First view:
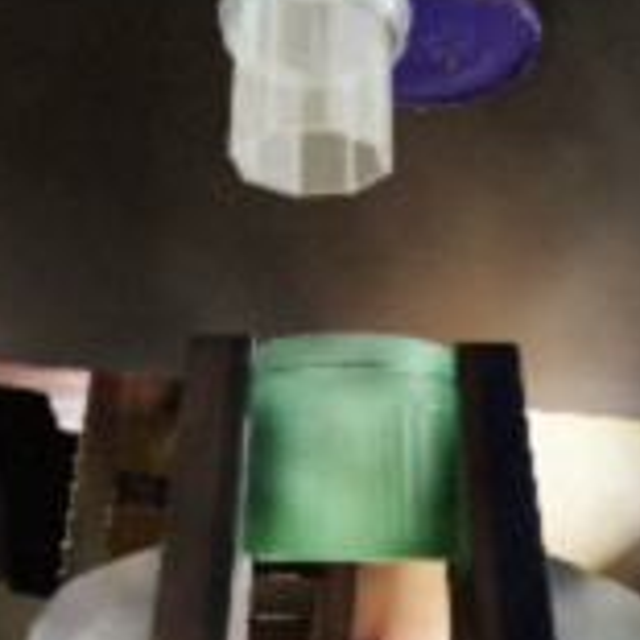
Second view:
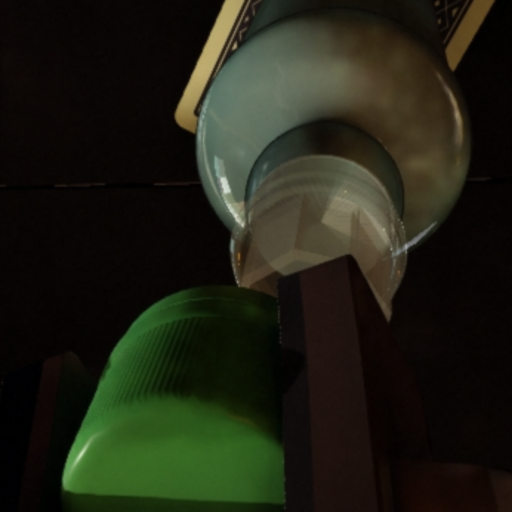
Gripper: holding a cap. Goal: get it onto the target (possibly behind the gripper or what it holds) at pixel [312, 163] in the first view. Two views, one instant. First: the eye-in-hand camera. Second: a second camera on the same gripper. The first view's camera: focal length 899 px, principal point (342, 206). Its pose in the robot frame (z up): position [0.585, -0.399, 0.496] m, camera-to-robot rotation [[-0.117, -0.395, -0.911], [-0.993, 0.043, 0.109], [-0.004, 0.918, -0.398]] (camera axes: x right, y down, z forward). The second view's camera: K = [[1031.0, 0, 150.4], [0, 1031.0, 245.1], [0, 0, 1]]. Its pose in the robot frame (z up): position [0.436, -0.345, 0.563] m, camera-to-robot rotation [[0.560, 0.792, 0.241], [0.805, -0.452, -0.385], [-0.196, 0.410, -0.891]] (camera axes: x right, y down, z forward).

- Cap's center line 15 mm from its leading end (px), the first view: (350, 488)
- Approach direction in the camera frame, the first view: [0.00, -0.92, 0.40]
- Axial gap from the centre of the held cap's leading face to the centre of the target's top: 22.9 mm
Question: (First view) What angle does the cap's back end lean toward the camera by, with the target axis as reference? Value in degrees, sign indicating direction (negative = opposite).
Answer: -1
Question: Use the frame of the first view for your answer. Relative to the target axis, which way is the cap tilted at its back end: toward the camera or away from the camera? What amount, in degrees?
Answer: 1 degree away
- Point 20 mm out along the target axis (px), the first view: (309, 319)
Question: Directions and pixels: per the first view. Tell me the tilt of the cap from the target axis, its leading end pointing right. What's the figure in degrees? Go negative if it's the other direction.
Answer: 0
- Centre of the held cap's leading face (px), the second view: (227, 388)
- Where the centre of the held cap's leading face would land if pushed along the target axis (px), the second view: (251, 292)
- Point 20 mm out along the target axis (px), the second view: (297, 409)
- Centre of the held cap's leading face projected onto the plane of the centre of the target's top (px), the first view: (351, 185)
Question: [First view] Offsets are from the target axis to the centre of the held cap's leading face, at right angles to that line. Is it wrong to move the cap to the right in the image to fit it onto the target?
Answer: Yes
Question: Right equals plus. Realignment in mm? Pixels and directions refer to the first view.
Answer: -5.0 mm
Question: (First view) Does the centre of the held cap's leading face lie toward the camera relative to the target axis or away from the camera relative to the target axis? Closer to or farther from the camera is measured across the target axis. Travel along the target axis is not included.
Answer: Away
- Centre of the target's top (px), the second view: (308, 322)
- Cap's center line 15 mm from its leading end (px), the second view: (207, 471)
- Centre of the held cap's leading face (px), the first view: (351, 358)
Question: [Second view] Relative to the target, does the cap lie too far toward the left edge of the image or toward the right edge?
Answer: It lies too far toward the left edge.
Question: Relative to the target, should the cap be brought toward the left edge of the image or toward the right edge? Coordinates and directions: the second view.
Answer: It should be brought toward the right edge.
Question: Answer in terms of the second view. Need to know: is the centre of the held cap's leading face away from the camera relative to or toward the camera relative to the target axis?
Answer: Toward
